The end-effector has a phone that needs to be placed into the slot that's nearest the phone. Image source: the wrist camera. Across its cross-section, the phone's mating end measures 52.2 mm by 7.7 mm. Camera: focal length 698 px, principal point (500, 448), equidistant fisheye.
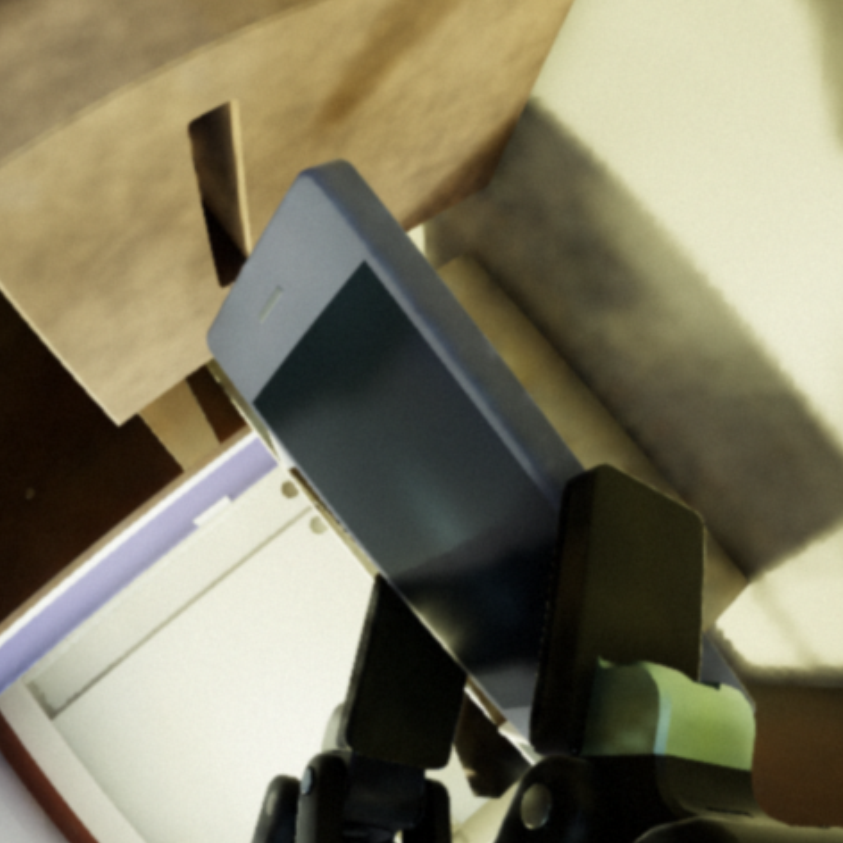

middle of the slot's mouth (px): (225, 209)
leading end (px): (258, 255)
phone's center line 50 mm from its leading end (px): (443, 496)
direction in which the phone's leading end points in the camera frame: [-0.60, -0.79, -0.13]
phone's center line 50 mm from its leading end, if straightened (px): (448, 495)
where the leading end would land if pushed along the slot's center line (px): (220, 205)
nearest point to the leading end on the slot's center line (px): (263, 258)
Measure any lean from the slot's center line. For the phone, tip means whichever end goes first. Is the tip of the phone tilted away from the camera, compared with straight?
No
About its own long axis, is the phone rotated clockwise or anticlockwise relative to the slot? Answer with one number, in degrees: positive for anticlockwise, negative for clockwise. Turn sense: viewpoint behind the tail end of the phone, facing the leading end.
-22
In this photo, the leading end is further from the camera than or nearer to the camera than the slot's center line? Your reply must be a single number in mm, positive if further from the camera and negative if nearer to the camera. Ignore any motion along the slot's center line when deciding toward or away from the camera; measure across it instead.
-2.3
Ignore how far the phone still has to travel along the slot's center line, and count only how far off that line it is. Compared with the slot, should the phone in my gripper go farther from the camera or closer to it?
It should go farther from the camera.
